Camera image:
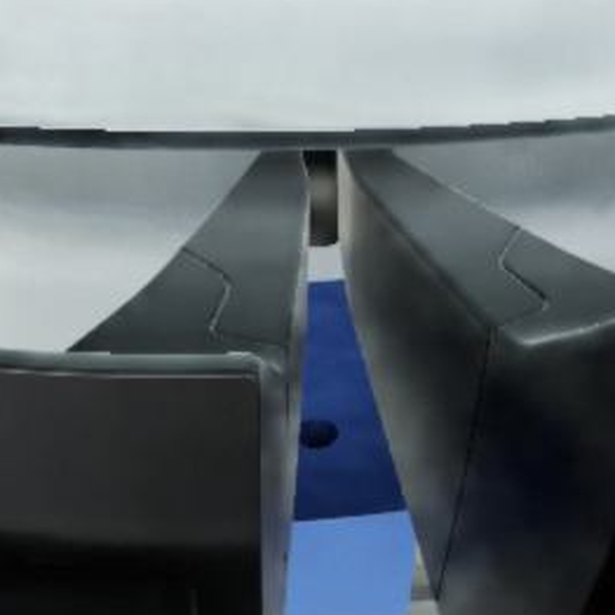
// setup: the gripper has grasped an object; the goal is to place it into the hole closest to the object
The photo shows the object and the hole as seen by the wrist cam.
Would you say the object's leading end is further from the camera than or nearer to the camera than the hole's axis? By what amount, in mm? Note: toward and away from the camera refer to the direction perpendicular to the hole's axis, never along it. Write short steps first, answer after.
Leading end at [319, 241], hole at [315, 433]
Gap along the axis ≈ 39.8 mm
Pushed straight in, it lands at [319, 454]
Its miss has a component of 21.4 px nearer to the camera
Scale that way ≈ 4.46 px/mm
Offset = 21.4 / 4.46 = 4.8 mm
Answer: nearer, 4.8 mm

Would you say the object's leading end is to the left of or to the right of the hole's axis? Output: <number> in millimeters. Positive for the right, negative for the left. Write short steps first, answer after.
Leading end at [319, 241], hole at [315, 433]
Gap along the axis ≈ 39.8 mm
Pushed straight in, it lands at [319, 454]
Its miss has a component of 4.0 px to the right
Scale that way ≈ 6.67 px/mm
Offset = 4.0 / 6.67 = 0.6 mm
Answer: 0.6

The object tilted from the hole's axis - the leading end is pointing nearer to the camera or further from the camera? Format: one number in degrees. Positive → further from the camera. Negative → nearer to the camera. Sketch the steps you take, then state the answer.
If it were straight, the object would be seen about 57° from end-on
It's seen about 73° from end-on
Its tail end leans 73 - 57 = 16° further from the camera, so its leading end points nearer to the camera
Answer: -16
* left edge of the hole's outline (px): [293, 433]
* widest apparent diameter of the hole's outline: 45 px
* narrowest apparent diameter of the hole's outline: 29 px
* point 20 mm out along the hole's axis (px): [315, 337]
